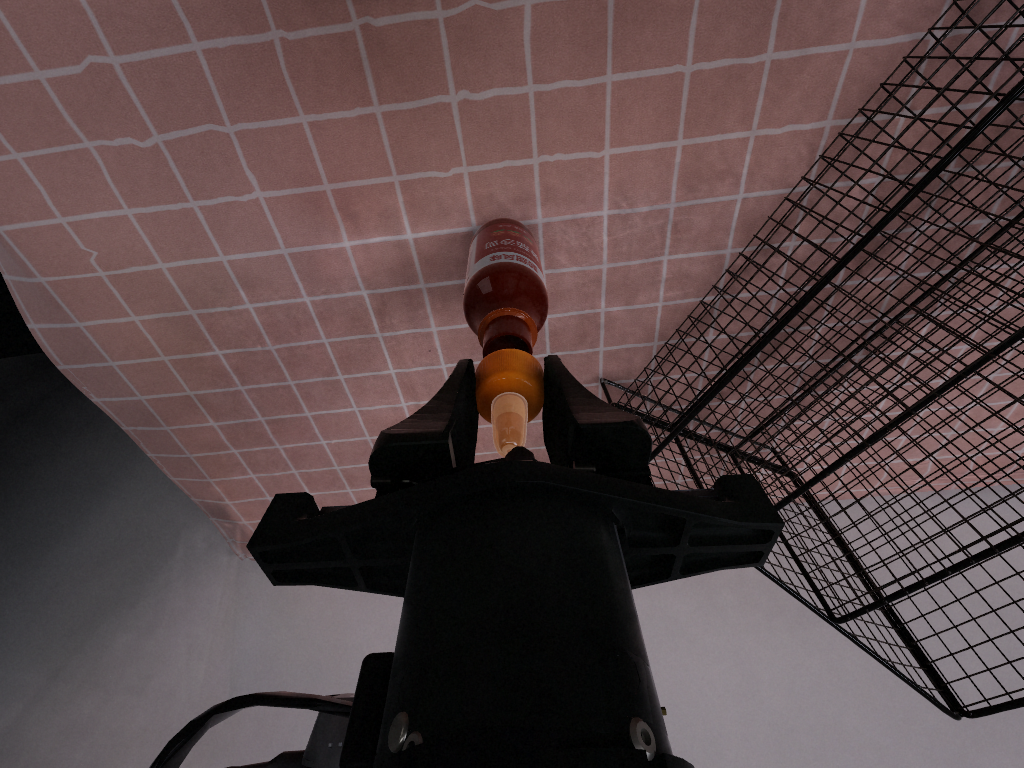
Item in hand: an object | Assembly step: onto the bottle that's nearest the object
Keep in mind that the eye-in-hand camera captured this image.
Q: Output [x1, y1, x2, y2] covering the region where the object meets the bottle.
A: [390, 300, 610, 520]
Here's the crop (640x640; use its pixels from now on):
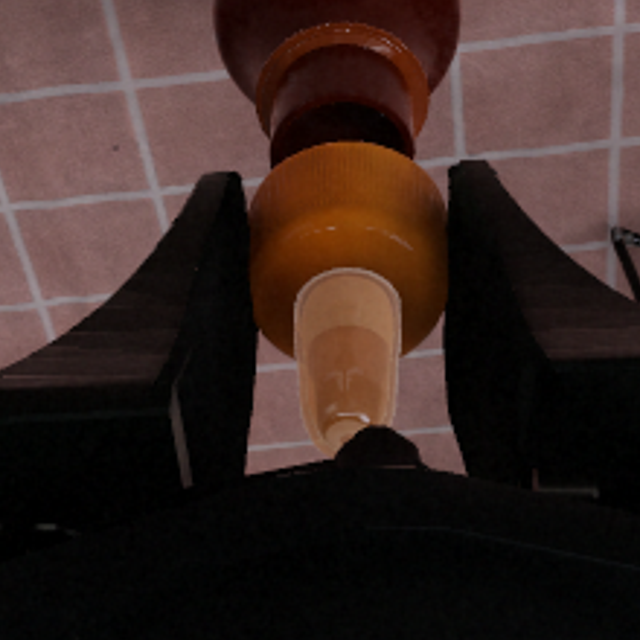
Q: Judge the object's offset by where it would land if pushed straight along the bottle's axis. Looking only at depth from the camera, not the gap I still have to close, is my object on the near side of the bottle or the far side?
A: It's on the far side.
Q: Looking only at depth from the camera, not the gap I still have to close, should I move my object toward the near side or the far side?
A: Toward the near side.
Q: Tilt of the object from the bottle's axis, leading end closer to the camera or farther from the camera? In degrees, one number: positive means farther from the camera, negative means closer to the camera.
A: 2.6
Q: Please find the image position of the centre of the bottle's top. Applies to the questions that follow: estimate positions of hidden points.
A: (342, 157)
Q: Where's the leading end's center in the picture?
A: (347, 226)
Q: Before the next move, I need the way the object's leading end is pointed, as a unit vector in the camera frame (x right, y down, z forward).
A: [-0.03, -0.57, 0.82]
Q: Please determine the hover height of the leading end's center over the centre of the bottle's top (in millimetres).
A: 15.9 mm
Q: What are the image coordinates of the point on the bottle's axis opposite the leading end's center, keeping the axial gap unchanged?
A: (344, 212)
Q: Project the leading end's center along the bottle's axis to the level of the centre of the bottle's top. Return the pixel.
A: (345, 170)
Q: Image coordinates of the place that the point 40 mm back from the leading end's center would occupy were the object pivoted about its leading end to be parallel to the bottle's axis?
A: (353, 405)
